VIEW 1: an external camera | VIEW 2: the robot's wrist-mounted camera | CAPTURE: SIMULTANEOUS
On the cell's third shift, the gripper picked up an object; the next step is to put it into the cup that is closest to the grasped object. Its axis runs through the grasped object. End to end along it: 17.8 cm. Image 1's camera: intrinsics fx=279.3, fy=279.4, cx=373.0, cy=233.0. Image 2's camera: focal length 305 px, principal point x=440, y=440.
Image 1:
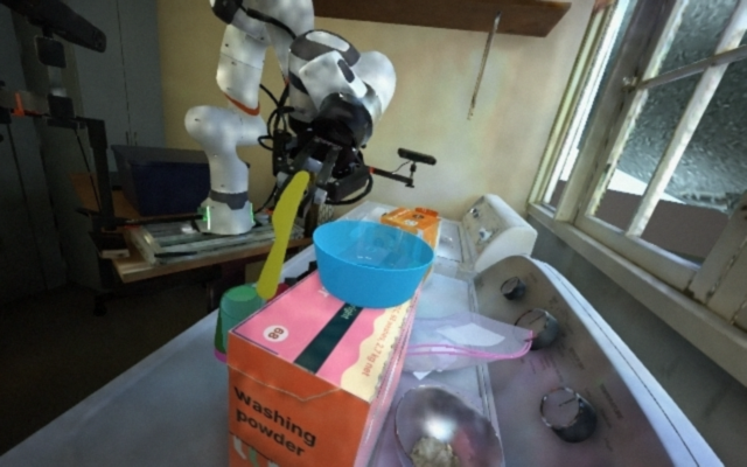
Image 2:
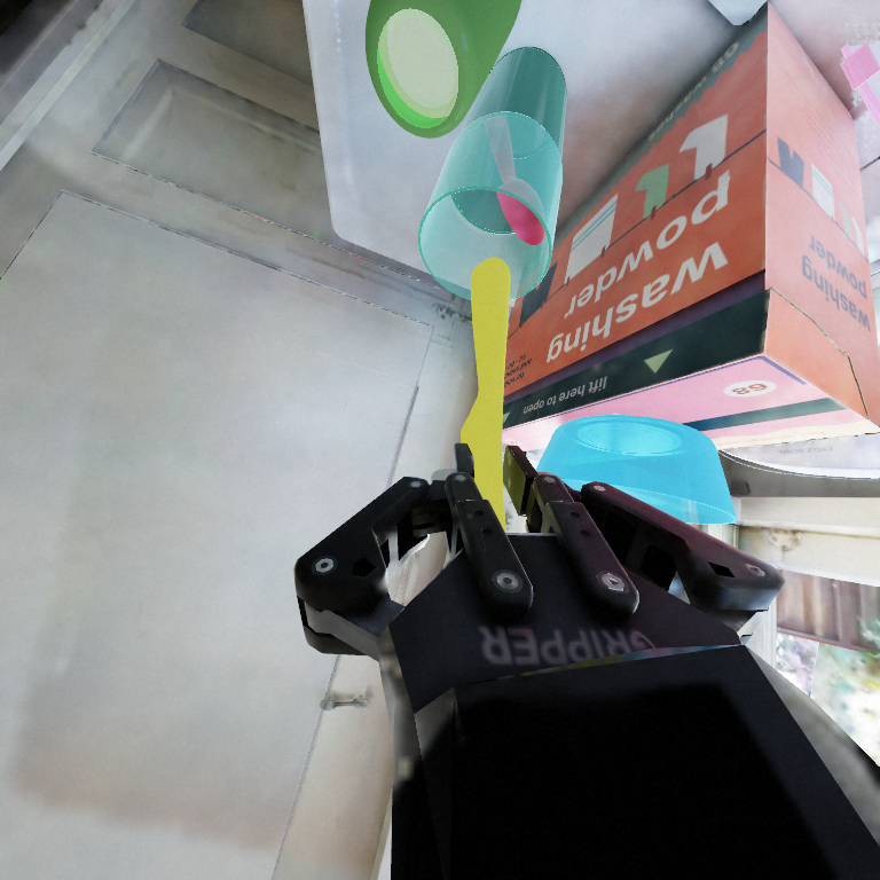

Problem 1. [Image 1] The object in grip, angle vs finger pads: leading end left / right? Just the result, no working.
Right
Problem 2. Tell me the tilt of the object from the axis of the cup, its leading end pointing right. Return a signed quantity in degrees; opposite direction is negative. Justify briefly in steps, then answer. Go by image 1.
Leading end at x=264, y=299
50 mm back along its center line: x=273, y=267
If it were straight, that would be at x=266, y=264
The difference has a component of 6.8 px right
At about 0.86 px/mm, that's 6.8 / 0.86 = 7.9 mm
Its back end leans asin(7.9 / 50) = 9° that way, so its leading end points left
Final answer: -9
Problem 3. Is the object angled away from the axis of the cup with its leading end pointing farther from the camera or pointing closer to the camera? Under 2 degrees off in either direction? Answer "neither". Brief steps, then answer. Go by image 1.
If it were straight, the object would be seen about 56° from end-on
It's seen about 49° from end-on
Its back end leans 56 - 49 = 7° closer to the camera, so its leading end points farther from the camera
Final answer: Farther
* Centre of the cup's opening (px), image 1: x=258, y=300
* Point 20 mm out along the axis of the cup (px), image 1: x=259, y=286
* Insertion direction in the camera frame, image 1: [-0.18, 0.93, 0.32]
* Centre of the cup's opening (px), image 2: x=482, y=255
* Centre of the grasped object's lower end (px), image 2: x=493, y=257
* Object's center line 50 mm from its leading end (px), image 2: x=491, y=329
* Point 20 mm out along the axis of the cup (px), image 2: x=475, y=280
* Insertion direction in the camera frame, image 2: [0.25, -0.94, 0.23]
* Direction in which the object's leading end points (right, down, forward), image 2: [0.05, -0.98, 0.17]
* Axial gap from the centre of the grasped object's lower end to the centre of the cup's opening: 2.0 mm
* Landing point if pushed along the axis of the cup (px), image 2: x=493, y=255
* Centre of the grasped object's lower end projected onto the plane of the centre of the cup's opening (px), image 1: x=264, y=300
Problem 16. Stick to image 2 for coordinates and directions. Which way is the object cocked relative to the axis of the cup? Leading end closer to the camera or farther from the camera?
Closer
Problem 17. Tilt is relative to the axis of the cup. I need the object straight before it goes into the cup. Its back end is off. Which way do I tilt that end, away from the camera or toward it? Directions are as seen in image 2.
Toward the camera.
